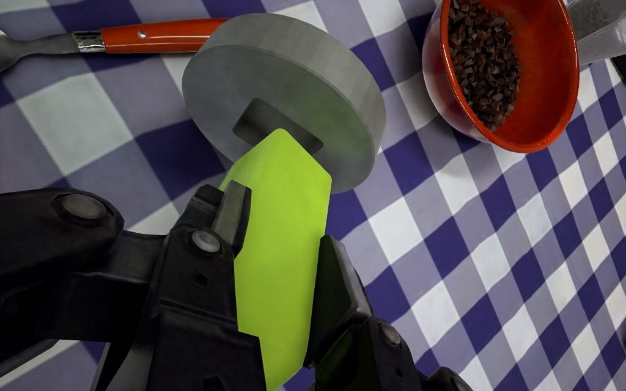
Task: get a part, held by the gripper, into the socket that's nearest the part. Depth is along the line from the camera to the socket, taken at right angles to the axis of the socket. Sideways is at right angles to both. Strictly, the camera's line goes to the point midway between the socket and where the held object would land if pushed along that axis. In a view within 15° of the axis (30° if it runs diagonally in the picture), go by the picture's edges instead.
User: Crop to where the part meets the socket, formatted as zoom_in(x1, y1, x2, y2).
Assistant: zoom_in(130, 20, 500, 390)
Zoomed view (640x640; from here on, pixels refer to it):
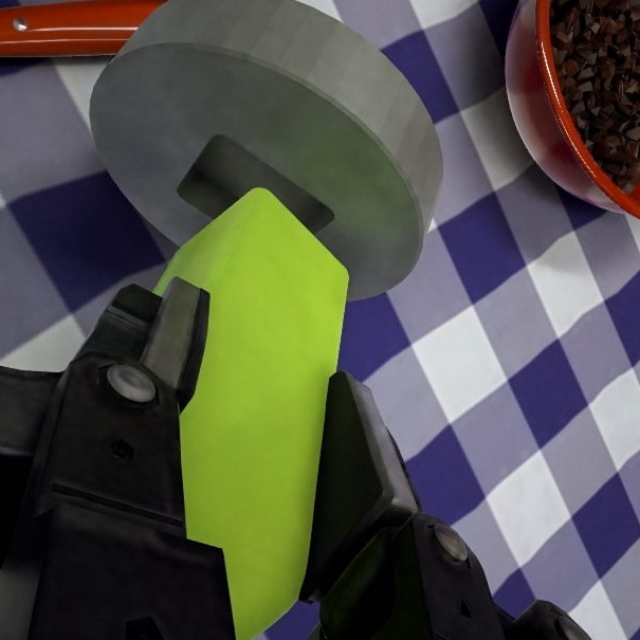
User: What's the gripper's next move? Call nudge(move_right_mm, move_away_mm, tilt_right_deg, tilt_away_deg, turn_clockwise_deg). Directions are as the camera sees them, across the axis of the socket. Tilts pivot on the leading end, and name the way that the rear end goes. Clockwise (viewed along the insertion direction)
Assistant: nudge(-9.4, -1.6, -3, 25, -11)
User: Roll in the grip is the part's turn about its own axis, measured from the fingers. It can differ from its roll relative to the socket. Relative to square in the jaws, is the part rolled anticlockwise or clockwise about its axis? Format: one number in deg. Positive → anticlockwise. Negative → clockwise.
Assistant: -13
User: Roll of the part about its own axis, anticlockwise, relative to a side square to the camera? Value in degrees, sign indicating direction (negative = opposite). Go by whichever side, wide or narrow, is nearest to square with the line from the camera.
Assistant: -29
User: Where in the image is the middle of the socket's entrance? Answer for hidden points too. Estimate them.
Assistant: (251, 203)
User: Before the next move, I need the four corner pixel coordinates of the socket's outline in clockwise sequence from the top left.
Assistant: (216, 128), (340, 215), (278, 261), (173, 193)
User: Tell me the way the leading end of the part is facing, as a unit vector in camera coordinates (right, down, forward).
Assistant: [0.13, -0.62, 0.77]
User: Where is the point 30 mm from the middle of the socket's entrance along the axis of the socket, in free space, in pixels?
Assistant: (201, 297)
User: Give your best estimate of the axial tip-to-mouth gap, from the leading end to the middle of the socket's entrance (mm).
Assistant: 12.6 mm
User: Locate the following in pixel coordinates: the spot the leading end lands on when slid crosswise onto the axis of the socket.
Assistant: (231, 241)
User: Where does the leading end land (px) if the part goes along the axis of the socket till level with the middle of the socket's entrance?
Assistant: (281, 223)
